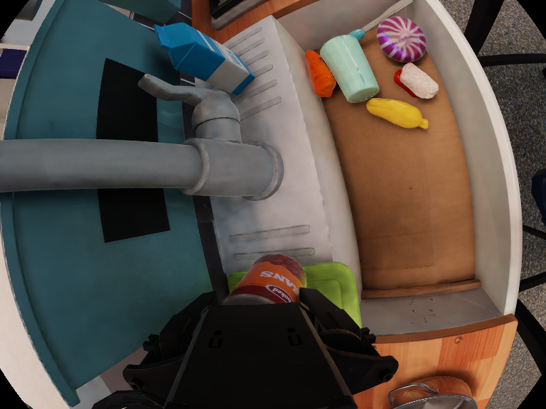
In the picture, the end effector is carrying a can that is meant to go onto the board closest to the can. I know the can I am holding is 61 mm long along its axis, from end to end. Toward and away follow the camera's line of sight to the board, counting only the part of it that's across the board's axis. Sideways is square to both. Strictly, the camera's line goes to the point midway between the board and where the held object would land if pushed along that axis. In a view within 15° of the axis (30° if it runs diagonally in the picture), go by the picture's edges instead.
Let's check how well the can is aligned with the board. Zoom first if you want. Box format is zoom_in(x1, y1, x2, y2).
zoom_in(190, 89, 510, 409)
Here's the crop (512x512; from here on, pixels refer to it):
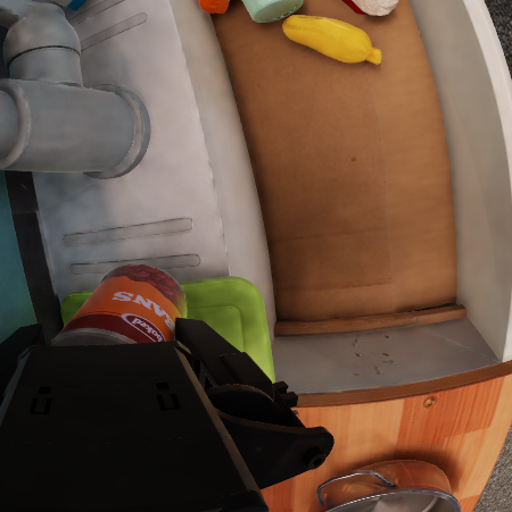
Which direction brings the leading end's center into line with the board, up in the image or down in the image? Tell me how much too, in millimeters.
Down, 21.1 mm
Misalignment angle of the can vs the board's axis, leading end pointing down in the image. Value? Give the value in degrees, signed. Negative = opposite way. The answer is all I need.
-14
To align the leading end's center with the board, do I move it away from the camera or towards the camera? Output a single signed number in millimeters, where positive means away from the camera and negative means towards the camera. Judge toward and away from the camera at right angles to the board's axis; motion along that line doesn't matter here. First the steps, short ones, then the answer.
Leading end at [141, 306], board at [147, 356]
Gap along the axis ≈ 10.5 mm
Pushed straight on, it lands at [151, 298]
Its miss has a component of 42.6 px towards the camera
Scale that way ≈ 1.51 px/mm
Offset = 42.6 / 1.51 = 28.2 mm
Answer: +28.2
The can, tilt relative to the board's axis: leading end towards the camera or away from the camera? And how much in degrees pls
Away, 9 degrees
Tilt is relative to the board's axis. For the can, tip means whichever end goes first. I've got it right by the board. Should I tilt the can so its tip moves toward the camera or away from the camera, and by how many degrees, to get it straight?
Tip toward the camera, 9°
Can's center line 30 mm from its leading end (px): [125, 339]
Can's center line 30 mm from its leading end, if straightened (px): [105, 332]
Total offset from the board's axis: 35.3 mm
